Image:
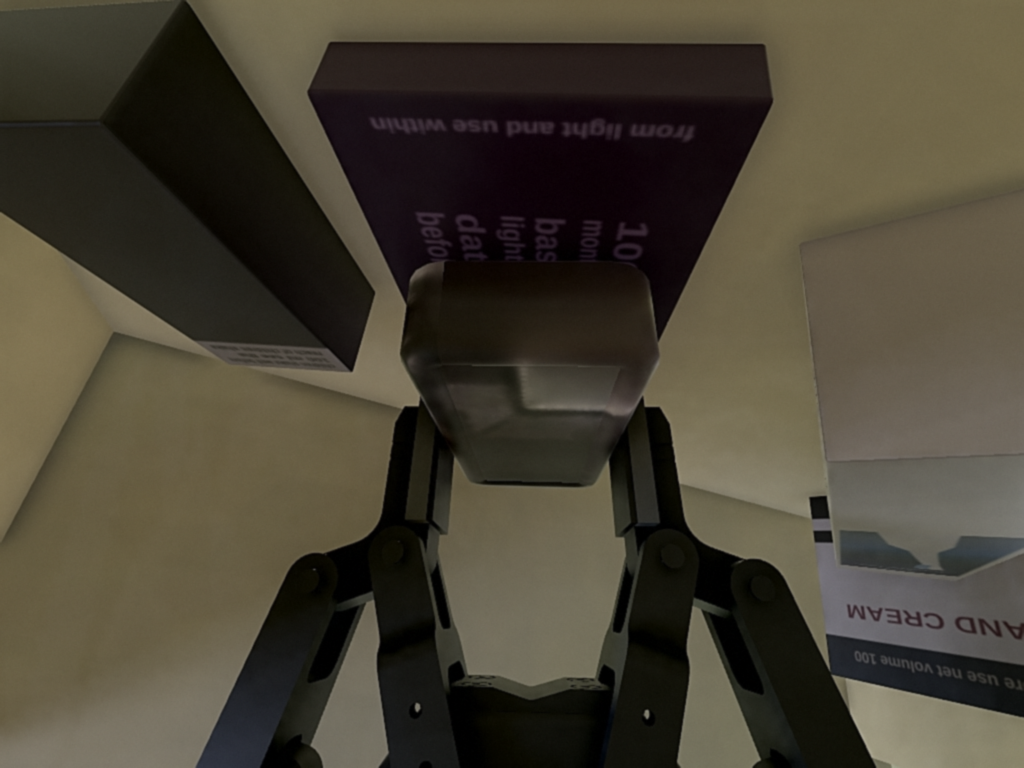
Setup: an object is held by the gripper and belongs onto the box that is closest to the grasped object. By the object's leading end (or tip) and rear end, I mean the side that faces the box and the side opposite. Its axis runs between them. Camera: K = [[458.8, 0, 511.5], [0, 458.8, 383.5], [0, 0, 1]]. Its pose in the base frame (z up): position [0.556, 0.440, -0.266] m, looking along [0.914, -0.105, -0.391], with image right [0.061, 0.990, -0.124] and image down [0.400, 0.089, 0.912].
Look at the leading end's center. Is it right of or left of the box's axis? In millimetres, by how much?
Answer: right, 1 mm
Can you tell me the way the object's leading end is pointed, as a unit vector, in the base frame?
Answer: [0.02, -0.09, -1.00]
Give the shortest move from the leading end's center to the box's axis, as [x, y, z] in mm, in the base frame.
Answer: [-6.5, -0.1, 0.0]
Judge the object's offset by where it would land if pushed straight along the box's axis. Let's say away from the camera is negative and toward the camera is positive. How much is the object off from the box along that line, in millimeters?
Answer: -7 mm
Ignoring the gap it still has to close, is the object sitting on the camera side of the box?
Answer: No
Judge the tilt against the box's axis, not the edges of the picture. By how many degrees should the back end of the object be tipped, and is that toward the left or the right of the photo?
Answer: 5°, toward the left.
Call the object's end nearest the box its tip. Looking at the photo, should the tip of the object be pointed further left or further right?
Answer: It should be pointed further right.
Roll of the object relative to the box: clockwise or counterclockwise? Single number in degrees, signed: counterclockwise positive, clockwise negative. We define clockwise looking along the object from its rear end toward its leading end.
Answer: -1
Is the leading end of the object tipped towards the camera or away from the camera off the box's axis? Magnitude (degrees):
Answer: away, 2°
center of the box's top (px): (532, 347)
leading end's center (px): (531, 376)
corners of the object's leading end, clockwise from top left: (409, 254), (655, 254), (590, 434), (473, 432)
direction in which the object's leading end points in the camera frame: [0.03, -0.91, 0.42]
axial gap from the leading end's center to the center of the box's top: 6 mm
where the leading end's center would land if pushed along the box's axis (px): (533, 357)
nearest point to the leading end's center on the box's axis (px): (530, 365)
